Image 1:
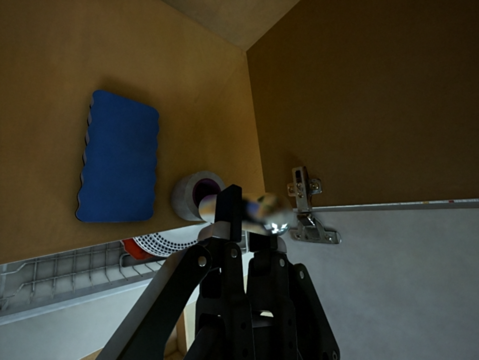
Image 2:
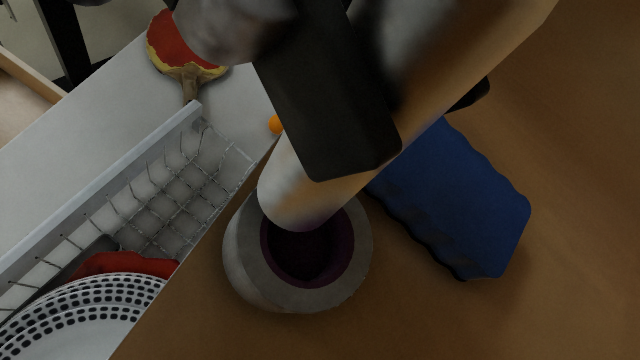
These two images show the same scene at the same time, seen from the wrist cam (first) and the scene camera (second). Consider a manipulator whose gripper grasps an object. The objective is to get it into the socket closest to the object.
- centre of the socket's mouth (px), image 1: (207, 195)
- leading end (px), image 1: (210, 208)
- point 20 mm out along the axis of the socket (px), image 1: (219, 193)
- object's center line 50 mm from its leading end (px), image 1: (240, 211)
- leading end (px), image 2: (294, 195)
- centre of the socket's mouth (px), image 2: (309, 236)
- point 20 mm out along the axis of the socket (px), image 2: (331, 225)
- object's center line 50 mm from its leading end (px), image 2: (365, 104)
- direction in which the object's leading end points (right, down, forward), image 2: [-0.37, 0.44, 0.82]
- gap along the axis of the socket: 0.0101 m
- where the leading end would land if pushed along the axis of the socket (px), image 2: (285, 203)
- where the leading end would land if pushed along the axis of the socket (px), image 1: (205, 208)
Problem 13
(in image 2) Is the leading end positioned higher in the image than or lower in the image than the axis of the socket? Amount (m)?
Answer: higher, 0.0111 m
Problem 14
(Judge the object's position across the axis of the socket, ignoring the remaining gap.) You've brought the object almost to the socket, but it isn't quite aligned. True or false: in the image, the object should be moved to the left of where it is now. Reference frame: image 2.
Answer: False
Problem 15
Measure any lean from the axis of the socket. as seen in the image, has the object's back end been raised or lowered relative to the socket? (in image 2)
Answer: it's been raised.
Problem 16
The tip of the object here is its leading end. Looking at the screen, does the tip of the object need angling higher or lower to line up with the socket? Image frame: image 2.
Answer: Higher
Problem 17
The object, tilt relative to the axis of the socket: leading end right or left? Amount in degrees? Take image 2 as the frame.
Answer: 0°
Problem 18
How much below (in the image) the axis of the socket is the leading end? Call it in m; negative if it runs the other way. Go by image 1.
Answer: 0.0133
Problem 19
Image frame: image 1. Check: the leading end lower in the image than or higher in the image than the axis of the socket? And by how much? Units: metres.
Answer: lower, 0.0133 m
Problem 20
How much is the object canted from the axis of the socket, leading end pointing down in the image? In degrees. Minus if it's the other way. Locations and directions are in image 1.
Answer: -4
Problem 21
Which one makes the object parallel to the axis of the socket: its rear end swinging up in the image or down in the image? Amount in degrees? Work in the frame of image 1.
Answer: up, 4°
